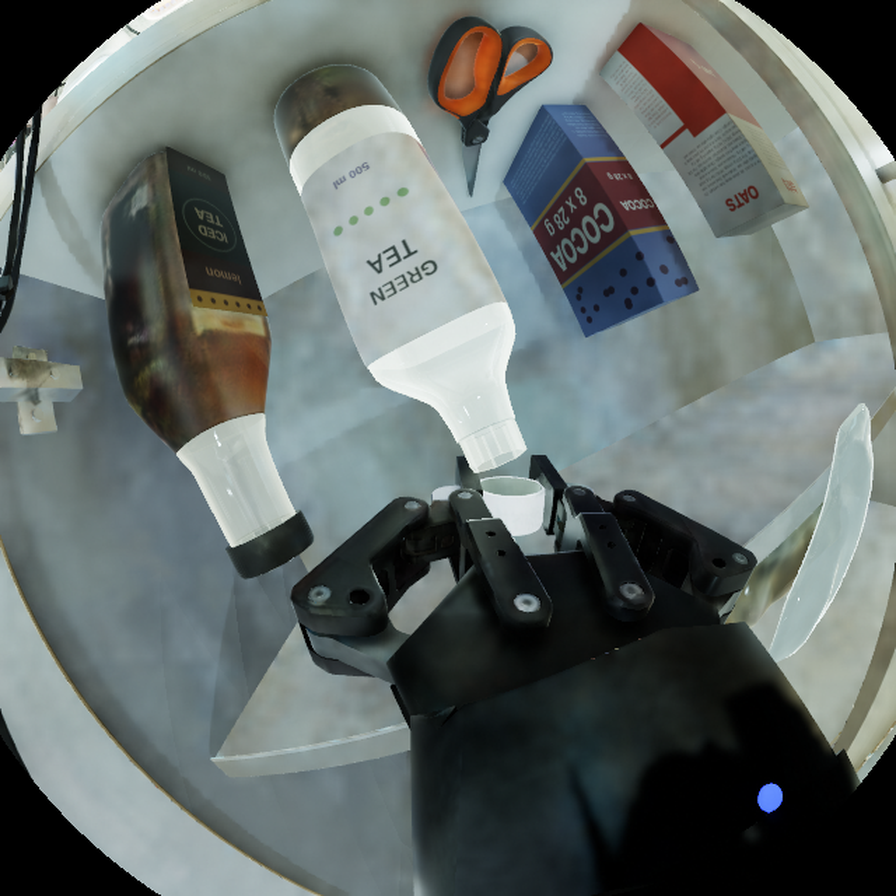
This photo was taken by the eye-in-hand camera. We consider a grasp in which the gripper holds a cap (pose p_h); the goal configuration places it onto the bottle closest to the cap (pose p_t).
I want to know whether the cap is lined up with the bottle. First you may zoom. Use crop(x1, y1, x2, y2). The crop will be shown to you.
crop(440, 420, 580, 560)
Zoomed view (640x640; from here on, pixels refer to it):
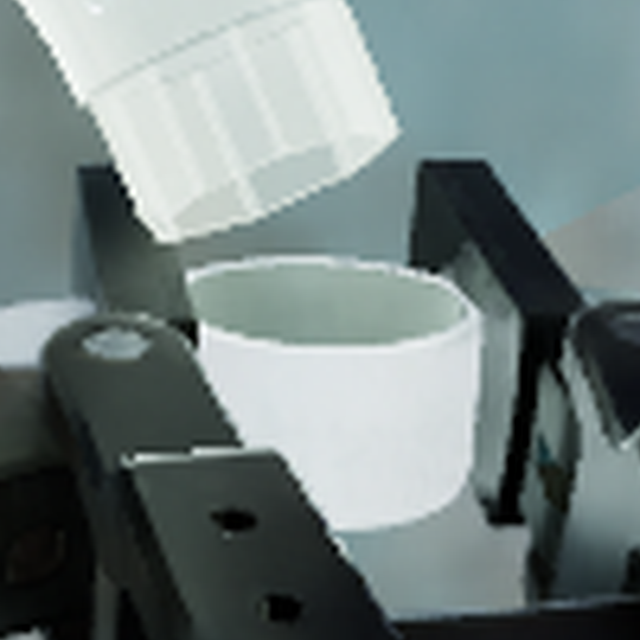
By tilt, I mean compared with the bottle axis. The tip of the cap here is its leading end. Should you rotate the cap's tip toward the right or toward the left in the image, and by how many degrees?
Toward the left, 24°
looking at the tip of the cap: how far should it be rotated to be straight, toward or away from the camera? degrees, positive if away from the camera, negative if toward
+3°
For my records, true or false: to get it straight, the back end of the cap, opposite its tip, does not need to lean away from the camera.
True
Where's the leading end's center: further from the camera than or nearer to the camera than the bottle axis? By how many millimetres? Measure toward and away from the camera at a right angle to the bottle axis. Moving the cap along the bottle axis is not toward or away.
Unclear from this view: probably between 9 mm nearer and 5 mm further. I'd look again from closer, or from another side.
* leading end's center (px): (320, 301)
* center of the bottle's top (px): (271, 182)
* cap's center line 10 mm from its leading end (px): (314, 403)
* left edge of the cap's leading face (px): (155, 300)
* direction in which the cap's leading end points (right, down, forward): [0.00, -0.98, -0.19]
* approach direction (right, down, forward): [-0.40, -0.91, -0.10]
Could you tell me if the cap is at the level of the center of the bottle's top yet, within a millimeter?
no
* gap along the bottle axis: 12 mm
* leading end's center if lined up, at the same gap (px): (320, 301)
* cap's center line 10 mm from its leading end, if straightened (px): (358, 396)
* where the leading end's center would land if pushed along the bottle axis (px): (271, 183)
